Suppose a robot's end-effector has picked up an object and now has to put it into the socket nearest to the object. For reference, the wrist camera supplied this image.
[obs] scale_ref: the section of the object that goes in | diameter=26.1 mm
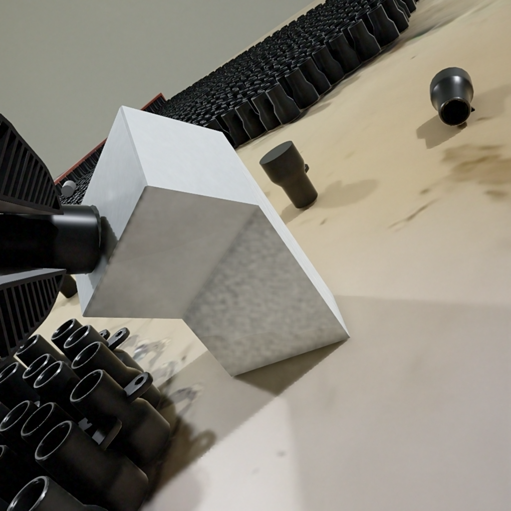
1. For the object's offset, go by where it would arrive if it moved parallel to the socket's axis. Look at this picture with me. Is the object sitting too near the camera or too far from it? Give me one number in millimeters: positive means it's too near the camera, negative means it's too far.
+5.6 mm
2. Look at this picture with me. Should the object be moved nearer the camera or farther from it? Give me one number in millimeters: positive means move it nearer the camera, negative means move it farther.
-5.6 mm
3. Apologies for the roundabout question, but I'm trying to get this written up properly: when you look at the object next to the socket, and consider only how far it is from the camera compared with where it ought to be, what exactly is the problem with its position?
It's too close to the camera
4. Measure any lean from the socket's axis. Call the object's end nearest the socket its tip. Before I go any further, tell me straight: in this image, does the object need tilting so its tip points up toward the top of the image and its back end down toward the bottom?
No
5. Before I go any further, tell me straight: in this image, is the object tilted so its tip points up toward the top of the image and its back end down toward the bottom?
Yes
